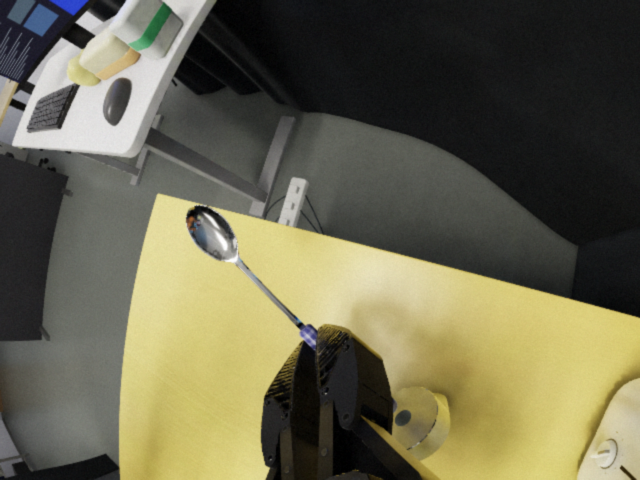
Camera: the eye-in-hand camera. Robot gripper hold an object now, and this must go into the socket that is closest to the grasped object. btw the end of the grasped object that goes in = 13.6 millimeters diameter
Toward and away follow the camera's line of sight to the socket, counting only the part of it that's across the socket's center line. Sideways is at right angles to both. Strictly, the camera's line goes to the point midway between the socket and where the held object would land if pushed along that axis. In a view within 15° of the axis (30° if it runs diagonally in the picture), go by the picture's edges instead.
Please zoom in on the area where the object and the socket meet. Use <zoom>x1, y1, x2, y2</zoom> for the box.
<zoom>350, 360, 450, 460</zoom>
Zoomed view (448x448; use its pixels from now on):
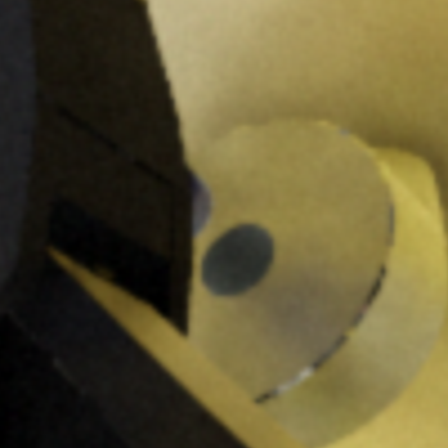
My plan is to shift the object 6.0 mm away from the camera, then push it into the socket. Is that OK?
Not yet. That move goes the wrong way. Tilt the object's tail end 9° towards the camera, pivoting on its leading end. Shift the object 6.0 mm towards the camera. Then slide it straight in.
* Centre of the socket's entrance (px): (236,260)
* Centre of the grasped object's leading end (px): (194,225)
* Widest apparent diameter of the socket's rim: 85 px
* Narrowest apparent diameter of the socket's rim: 61 px
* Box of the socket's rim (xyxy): [200, 223, 274, 296]
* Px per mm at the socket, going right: 5.8
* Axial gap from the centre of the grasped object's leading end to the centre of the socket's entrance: 7.9 mm
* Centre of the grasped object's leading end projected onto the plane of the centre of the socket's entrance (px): (217,245)
